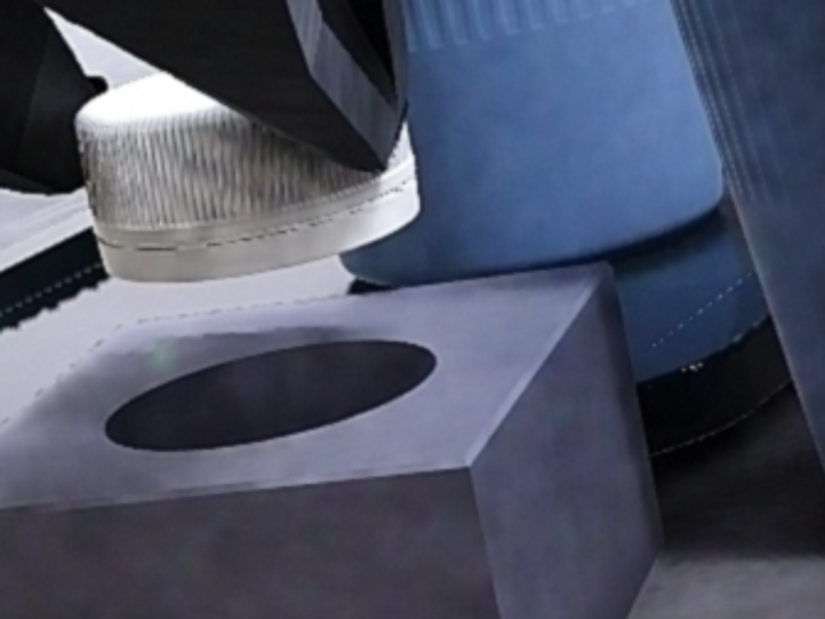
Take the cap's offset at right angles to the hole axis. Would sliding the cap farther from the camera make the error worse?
Yes
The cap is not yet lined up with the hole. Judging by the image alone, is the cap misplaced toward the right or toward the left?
Toward the right
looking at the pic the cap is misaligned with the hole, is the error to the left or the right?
to the right
